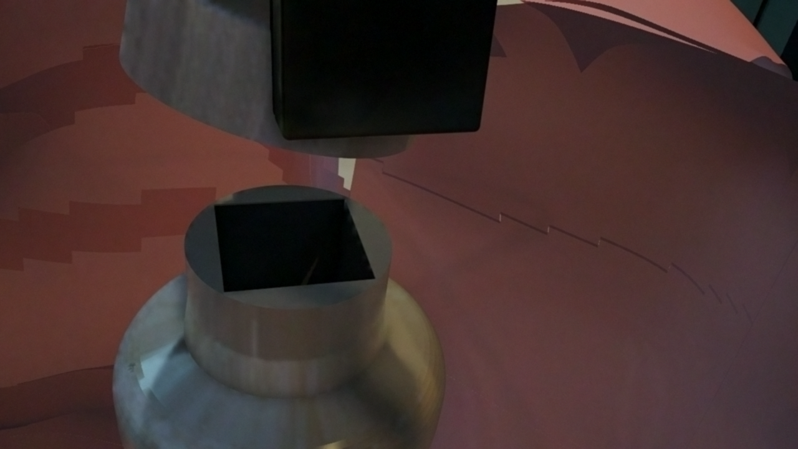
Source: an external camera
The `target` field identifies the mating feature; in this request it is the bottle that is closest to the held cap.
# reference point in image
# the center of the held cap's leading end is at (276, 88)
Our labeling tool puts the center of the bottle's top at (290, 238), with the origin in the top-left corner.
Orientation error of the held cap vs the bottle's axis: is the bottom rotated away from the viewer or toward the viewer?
toward
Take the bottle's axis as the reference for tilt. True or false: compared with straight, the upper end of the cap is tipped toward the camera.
False
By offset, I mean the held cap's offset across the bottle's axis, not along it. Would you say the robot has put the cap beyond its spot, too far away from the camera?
Yes
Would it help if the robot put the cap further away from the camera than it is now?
No
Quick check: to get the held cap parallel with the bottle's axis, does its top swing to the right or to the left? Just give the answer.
left
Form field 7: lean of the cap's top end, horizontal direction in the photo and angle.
Right, 13°
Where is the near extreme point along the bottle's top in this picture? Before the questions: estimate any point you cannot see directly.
(289, 308)
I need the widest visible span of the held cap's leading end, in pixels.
308 px
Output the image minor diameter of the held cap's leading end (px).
95 px
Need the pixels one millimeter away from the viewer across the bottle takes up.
3.9
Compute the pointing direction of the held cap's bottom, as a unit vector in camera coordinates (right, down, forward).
[-0.32, 0.84, 0.43]
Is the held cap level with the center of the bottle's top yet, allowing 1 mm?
no
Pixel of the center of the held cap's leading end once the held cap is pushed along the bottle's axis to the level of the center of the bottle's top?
(274, 231)
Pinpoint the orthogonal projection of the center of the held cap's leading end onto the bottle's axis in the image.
(295, 95)
